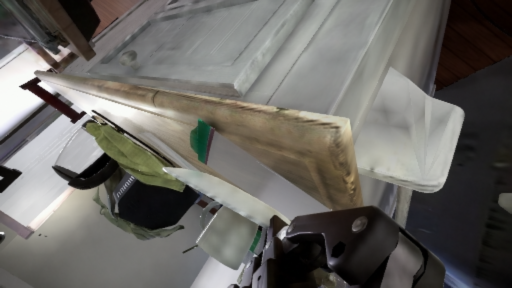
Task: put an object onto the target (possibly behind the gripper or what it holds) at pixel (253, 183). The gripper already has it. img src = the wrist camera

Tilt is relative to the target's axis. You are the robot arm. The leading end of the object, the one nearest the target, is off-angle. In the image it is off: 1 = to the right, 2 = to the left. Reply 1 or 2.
2
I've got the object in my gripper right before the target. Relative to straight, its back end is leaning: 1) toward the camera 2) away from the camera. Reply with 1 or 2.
2
